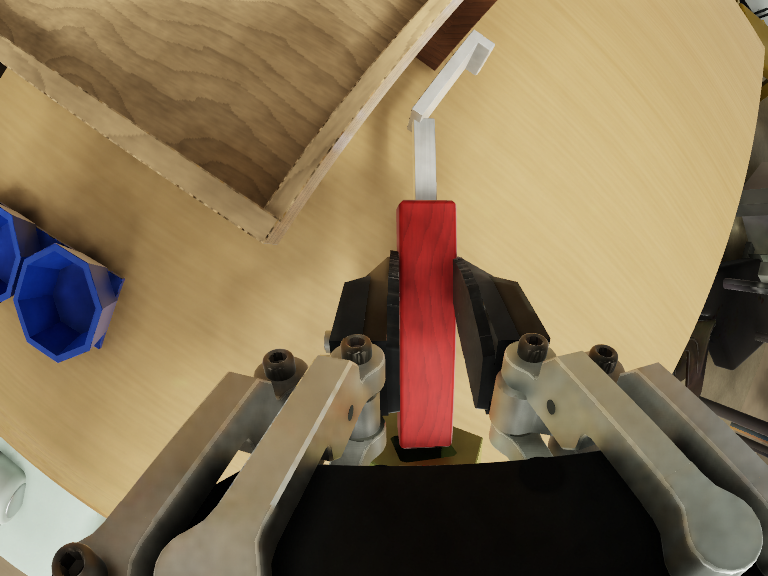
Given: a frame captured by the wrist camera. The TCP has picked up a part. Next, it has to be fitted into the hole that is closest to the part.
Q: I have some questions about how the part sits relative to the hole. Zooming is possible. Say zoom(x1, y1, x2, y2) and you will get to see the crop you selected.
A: zoom(300, 300, 530, 530)
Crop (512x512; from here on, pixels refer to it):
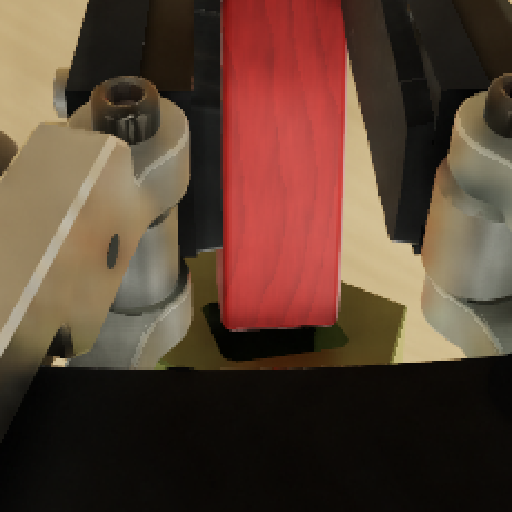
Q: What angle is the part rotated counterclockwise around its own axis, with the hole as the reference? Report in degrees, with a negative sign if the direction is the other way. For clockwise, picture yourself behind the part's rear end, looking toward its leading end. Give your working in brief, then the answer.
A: Across its leading end, its midline runs from (219, 309) to (329, 304)
Matched to the hole, that would run from (220, 313) to (327, 300)
So it's rolled about 9° clockwise
So: -9
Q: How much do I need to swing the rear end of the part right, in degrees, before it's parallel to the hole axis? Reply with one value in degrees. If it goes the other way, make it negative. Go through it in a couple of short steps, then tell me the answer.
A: Leading end at (274, 307)
30 mm back along its center line: (278, 131)
If it were straight, that would be at (277, 131)
The difference has a component of 0.8 px right
At about 6.59 px/mm, that's 0.8 / 6.59 = 0.1 mm
Its rear end leans asin(0.1 / 30) = 0° that way
So: 0
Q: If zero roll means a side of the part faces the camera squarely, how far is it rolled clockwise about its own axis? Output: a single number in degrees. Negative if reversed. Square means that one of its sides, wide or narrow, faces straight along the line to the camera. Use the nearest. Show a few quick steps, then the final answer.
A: Across its leading end, its midline runs from (219, 309) to (329, 304)
Square to the camera, that would run from (219, 306) to (330, 307)
So it's rolled about 7° counterclockwise
So: -7
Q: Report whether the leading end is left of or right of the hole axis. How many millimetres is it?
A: Right, 0.3 mm
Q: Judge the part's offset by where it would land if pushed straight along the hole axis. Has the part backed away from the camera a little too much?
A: Yes
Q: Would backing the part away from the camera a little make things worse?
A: Yes
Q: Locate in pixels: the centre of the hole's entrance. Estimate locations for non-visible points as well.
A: (272, 324)
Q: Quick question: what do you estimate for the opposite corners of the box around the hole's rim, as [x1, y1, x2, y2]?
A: [199, 290, 353, 363]
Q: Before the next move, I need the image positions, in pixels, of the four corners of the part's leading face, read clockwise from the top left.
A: (216, 285), (321, 281), (339, 330), (222, 335)
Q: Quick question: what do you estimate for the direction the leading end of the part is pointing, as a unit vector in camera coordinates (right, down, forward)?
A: [0.01, 1.00, 0.10]
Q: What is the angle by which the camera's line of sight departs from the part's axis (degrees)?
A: 63°
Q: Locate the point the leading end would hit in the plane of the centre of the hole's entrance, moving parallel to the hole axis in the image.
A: (274, 318)
